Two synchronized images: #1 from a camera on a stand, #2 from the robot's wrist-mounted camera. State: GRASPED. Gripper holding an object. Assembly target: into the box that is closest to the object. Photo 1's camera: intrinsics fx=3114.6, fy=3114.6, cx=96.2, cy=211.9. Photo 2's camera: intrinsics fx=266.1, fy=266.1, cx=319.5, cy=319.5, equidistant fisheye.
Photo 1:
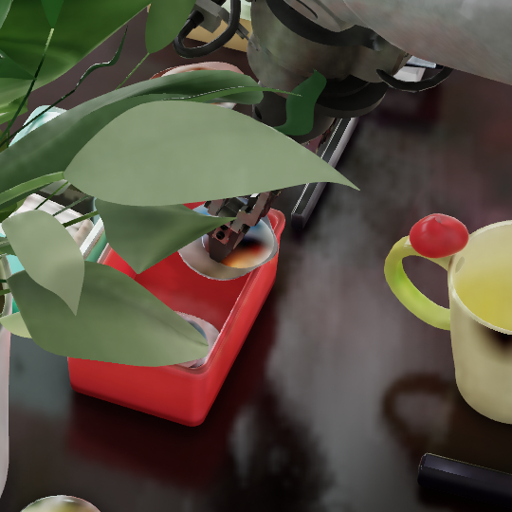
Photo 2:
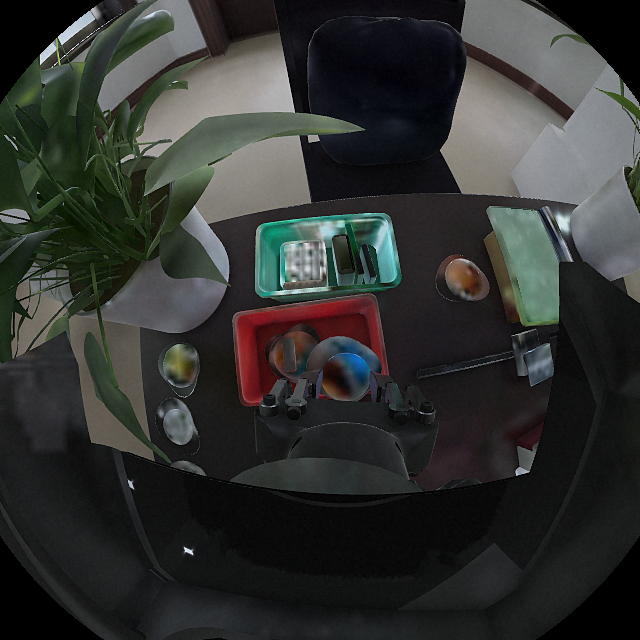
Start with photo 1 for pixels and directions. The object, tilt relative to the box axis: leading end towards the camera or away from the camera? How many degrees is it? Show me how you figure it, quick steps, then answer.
Leading end at x=226, y=238
10 mm back along its center line: x=228, y=227
If it were straight, that would be at x=226, y=226
The difference has a component of 0.9 px towards the camera
At about 1.17 px/mm, that's 0.9 / 1.17 = 0.8 mm
Its back end leans asin(0.8 / 10) = 5° that way, so its leading end points away from the camera
Answer: 5° away
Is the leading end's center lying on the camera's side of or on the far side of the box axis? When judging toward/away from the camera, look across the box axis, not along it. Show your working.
Leading end at x=226, y=238, box at x=174, y=270
Gap along the axis ≈ 6.9 mm
Pushed straight in, it lands at x=226, y=245
Its miss has a component of 25.9 px away from the camera
Scale that way ≈ 1.18 px/mm
Offset = 25.9 / 1.18 = 21.9 mm
Answer: Far side
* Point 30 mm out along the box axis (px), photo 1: x=174, y=237
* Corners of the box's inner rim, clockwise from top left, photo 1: x=150, y=176, x=281, y=214, x=200, y=370, x=63, y=329
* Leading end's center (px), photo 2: x=343, y=369
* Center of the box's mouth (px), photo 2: x=307, y=350
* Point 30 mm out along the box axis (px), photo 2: x=303, y=348
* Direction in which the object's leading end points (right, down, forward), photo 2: [0.09, 0.05, 0.99]
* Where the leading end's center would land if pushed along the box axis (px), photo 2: x=343, y=369
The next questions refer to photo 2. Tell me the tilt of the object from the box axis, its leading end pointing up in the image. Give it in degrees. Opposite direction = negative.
8
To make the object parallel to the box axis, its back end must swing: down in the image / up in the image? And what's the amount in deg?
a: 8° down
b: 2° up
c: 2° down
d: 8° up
d
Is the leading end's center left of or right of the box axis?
Right
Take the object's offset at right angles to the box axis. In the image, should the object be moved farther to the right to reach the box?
No
